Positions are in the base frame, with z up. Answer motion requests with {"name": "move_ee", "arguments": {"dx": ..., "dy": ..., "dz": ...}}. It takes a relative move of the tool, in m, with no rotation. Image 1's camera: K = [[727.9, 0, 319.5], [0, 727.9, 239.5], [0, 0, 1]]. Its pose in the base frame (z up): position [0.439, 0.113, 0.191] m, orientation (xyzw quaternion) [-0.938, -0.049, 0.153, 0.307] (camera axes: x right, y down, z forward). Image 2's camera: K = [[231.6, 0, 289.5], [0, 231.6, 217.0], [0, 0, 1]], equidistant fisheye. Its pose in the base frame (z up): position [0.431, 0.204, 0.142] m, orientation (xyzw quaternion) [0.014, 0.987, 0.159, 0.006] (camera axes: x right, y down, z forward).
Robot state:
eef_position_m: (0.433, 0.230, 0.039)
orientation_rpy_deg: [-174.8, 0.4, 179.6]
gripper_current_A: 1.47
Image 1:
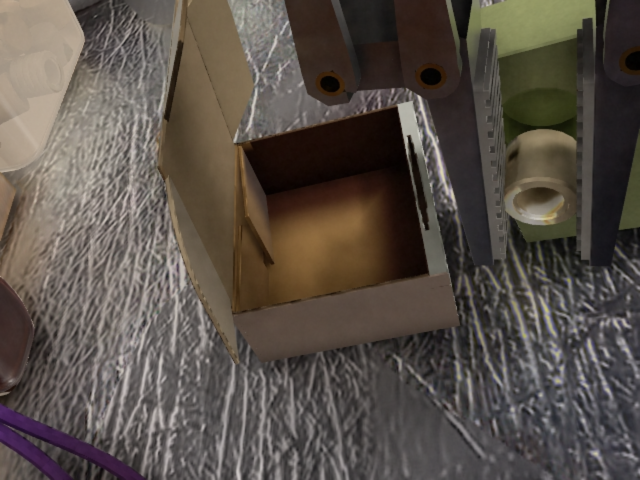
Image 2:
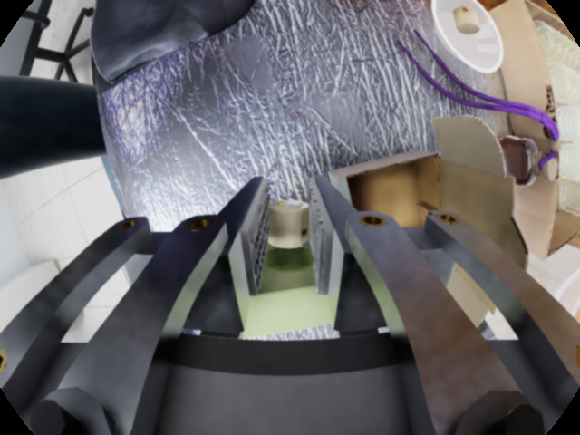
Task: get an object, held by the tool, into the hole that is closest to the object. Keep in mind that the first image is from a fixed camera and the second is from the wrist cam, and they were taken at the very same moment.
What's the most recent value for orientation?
[-174.8, 0.4, 179.6]
